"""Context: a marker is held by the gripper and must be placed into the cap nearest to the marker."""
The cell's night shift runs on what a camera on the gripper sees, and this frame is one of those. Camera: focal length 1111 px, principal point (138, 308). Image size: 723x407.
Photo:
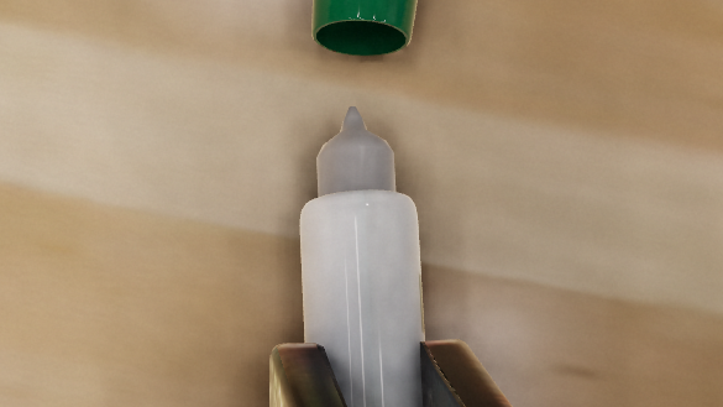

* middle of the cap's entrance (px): (360, 38)
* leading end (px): (352, 107)
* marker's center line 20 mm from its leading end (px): (358, 234)
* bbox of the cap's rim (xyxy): [316, 20, 405, 55]
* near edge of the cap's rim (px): (362, 20)
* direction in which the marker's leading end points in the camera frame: [-0.02, -0.99, 0.15]
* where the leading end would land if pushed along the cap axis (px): (359, 42)
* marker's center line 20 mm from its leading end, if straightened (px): (339, 233)
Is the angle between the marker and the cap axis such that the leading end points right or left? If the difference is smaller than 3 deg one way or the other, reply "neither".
left
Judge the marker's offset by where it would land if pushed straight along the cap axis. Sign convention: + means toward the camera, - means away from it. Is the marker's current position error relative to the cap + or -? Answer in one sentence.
The error is -.
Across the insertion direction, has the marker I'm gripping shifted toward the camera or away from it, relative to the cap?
It has shifted away from the camera.
